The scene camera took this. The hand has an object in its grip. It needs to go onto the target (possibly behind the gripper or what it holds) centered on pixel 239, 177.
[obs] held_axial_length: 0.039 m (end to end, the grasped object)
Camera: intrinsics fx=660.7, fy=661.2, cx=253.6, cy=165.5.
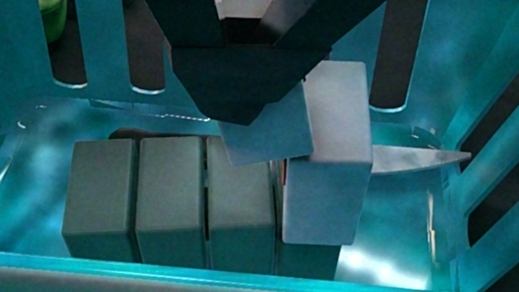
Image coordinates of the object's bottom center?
(267, 109)
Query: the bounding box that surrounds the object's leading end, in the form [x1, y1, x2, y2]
[226, 56, 315, 169]
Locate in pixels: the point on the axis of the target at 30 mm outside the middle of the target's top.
(239, 111)
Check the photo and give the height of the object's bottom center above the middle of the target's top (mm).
39 mm
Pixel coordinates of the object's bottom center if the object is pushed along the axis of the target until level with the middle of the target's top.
(264, 196)
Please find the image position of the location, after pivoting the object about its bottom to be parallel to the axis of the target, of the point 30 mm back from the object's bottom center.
(271, 16)
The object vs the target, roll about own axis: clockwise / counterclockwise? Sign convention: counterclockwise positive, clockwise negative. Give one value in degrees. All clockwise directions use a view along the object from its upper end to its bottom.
0
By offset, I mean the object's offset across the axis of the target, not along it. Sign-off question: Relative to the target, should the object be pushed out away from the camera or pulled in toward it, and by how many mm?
Out away from the camera, 7 mm
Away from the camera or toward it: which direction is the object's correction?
Away from the camera.
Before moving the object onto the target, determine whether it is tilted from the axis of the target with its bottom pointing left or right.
Right
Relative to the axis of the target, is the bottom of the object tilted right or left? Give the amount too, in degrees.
Right, 11°
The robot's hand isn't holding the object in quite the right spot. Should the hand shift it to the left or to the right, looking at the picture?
It should shift it to the left.
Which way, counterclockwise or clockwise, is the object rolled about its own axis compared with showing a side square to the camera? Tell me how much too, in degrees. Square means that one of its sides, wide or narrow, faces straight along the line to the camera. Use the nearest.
Clockwise, 6°
